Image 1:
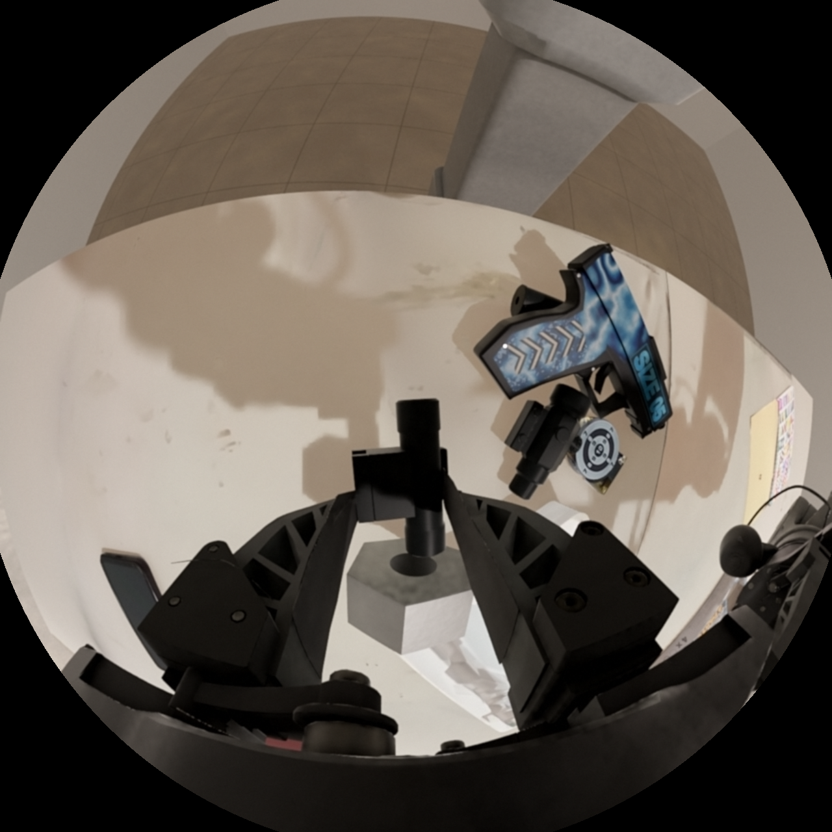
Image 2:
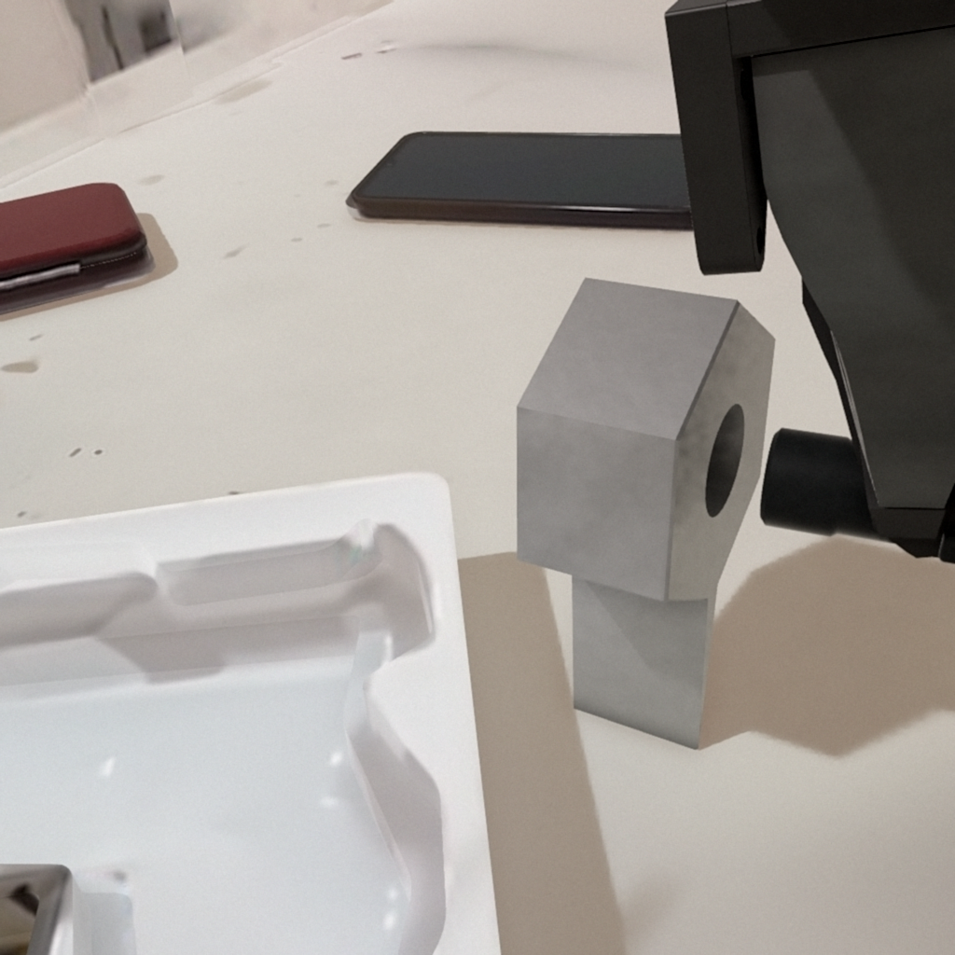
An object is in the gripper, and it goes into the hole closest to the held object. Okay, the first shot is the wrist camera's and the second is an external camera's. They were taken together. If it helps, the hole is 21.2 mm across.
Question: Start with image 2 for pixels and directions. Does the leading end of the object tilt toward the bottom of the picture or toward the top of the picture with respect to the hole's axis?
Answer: Down

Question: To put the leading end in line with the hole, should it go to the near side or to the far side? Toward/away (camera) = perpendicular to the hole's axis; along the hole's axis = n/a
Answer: Far side

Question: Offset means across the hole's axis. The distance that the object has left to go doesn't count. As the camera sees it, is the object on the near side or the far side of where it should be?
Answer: the near side

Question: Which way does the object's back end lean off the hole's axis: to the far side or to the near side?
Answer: Far side

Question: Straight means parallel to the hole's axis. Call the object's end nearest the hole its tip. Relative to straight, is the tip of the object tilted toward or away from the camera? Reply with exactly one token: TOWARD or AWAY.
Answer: TOWARD

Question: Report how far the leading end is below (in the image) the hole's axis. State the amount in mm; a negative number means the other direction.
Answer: 1.0
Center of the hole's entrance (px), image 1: (413, 564)
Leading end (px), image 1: (425, 549)
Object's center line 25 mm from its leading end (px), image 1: (422, 495)
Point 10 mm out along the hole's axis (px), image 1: (415, 545)
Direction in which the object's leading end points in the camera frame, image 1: [0.06, 1.00, 0.04]
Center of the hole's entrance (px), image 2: (725, 460)
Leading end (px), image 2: (767, 475)
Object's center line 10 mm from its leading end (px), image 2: (827, 485)
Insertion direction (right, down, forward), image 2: [-0.87, -0.22, 0.45]
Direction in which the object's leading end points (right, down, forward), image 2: [-0.93, -0.16, 0.34]
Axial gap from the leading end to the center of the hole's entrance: 9.2 mm
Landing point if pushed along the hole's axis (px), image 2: (717, 464)
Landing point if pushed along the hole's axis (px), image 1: (424, 566)

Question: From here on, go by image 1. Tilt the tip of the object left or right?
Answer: Left
